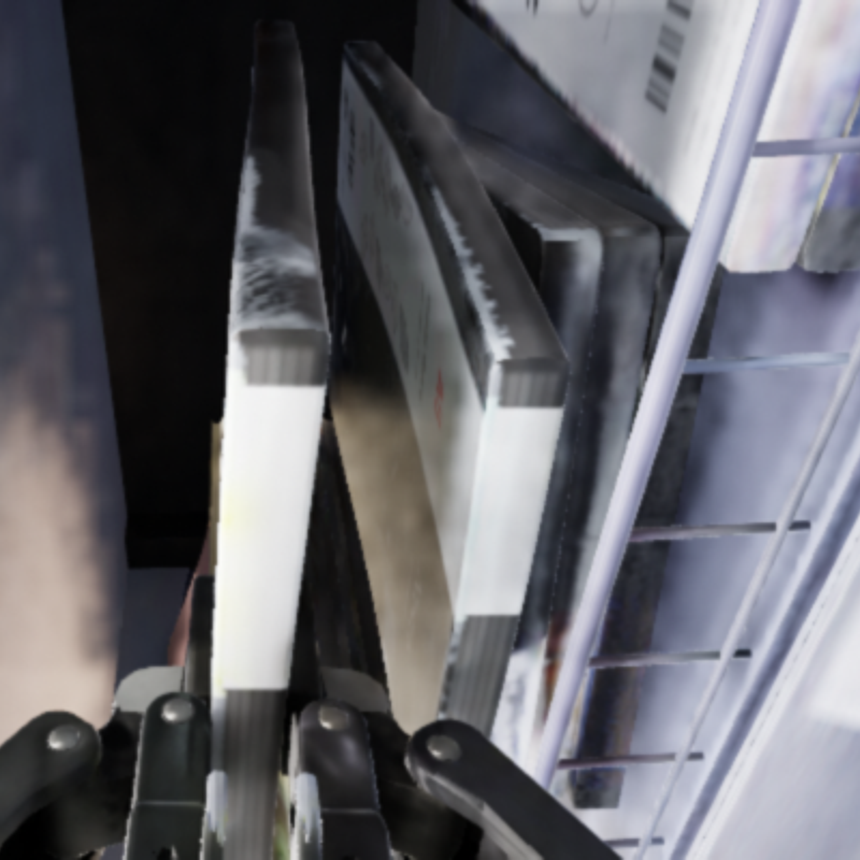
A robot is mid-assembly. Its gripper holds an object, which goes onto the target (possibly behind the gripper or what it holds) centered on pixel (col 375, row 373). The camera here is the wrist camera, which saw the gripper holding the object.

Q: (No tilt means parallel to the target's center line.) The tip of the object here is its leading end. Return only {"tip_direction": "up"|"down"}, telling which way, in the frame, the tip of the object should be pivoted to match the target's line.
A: {"tip_direction": "up"}
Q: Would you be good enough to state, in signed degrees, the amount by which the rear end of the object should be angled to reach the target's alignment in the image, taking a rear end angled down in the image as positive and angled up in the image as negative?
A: +4.5°
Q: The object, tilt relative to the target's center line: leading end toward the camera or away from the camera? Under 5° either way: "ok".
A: ok
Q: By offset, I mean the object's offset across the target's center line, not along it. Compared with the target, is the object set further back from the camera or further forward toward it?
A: Further forward
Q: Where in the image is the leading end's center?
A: x=288, y=394
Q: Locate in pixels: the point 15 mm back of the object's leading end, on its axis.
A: x=231, y=391
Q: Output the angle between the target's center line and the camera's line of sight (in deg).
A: 81.2°
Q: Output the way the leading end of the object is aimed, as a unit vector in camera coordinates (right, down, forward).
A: [1.00, 0.05, -0.02]
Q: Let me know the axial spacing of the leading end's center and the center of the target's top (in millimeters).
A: 27.0 mm
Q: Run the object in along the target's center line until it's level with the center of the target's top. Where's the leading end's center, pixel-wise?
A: x=390, y=391
